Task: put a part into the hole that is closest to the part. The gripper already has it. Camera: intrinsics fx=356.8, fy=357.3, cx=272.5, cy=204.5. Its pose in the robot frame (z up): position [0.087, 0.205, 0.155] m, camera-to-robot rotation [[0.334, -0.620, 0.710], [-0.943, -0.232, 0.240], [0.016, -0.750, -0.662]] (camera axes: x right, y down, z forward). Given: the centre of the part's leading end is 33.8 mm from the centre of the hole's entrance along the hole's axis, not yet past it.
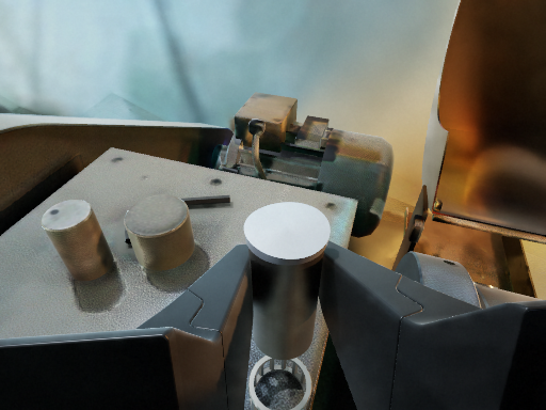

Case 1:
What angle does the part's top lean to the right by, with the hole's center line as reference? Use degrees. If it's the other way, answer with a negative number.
-1.0

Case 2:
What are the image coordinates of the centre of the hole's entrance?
(280, 382)

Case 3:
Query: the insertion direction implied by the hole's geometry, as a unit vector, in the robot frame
[0.00, 0.00, -1.00]

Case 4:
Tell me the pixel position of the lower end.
(282, 332)

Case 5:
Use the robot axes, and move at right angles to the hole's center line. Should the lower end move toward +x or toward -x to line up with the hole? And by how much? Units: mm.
-x, 2 mm

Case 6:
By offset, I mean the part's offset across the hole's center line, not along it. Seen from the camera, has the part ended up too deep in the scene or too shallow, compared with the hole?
Too deep

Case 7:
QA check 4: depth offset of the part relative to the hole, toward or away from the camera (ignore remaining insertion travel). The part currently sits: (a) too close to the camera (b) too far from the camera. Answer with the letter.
b

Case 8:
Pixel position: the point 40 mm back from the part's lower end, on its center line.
(286, 243)

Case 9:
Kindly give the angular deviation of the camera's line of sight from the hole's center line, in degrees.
22.2°

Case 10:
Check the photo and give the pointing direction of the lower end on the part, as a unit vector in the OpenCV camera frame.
[0.00, 0.80, 0.61]

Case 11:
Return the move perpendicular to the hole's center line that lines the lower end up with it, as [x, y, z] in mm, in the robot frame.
[-2.1, -0.7, 0.0]

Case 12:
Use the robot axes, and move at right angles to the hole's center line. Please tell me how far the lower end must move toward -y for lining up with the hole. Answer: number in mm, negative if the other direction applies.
1

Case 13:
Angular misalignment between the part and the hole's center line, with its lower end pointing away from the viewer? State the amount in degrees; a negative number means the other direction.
-4.1

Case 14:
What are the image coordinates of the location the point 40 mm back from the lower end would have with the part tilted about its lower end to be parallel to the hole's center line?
(288, 251)

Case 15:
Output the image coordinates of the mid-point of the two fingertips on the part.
(277, 259)
